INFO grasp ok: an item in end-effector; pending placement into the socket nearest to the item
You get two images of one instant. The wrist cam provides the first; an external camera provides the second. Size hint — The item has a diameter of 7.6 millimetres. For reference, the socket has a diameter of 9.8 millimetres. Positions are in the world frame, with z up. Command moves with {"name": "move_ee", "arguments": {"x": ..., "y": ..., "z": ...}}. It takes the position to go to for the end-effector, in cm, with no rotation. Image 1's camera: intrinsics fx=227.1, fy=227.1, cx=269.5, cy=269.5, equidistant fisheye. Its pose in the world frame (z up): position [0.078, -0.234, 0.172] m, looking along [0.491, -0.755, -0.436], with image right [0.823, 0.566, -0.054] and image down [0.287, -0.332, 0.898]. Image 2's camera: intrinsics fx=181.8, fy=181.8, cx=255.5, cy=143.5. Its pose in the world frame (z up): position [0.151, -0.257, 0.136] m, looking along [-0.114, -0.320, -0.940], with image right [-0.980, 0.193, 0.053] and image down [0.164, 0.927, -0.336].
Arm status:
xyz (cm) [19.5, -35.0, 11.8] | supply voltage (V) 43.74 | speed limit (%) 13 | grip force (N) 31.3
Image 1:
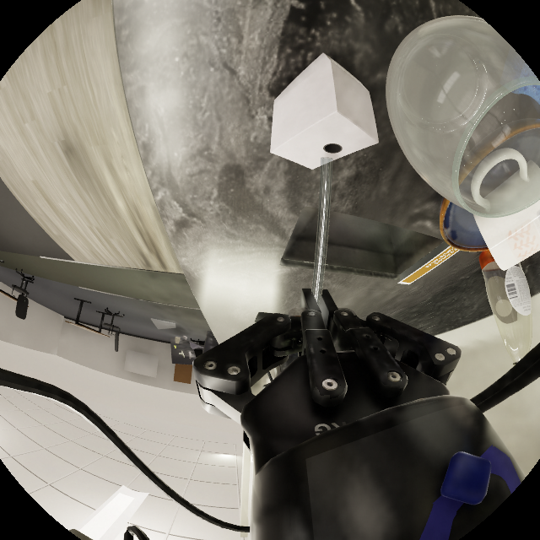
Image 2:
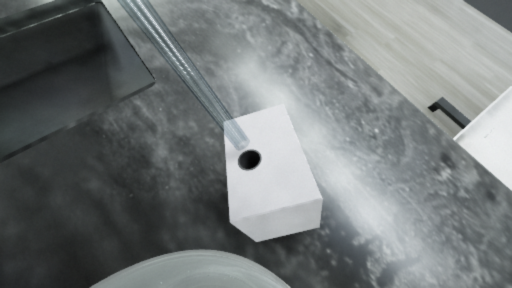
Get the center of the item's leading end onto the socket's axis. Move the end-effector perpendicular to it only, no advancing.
{"name": "move_ee", "arguments": {"x": 19.4, "y": -34.4, "z": 12.0}}
